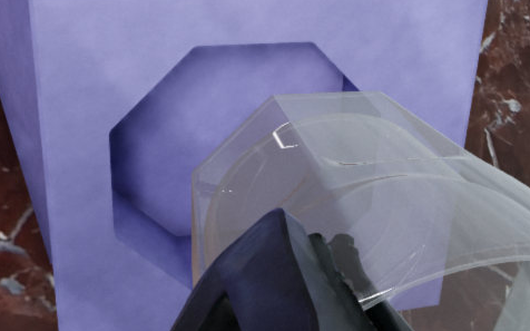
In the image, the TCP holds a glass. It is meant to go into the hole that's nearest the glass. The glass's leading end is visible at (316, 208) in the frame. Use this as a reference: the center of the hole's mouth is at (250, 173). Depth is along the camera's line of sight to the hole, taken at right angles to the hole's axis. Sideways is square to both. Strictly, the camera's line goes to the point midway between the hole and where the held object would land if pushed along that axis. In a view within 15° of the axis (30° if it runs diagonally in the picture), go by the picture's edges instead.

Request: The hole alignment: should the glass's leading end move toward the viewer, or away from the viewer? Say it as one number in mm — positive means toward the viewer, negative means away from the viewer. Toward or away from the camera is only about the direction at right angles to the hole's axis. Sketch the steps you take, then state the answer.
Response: Leading end at (316, 208), hole at (250, 173)
Gap along the axis ≈ 18.5 mm
Pushed straight in, it lands at (294, 174)
Its miss has a component of 23.0 px away from the viewer
Scale that way ≈ 3.27 px/mm
Offset = 23.0 / 3.27 = 7.0 mm
=> 7.0

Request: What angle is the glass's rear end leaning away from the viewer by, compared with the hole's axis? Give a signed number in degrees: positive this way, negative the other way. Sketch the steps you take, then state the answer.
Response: If it were straight, the glass would be seen about 35° from end-on
It's seen about 32° from end-on
Its rear end leans 35 - 32 = 3° toward the viewer, so its leading end points away from the viewer
=> -3
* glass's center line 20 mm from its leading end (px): (340, 250)
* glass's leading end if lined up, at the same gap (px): (269, 208)
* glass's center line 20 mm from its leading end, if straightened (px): (344, 252)
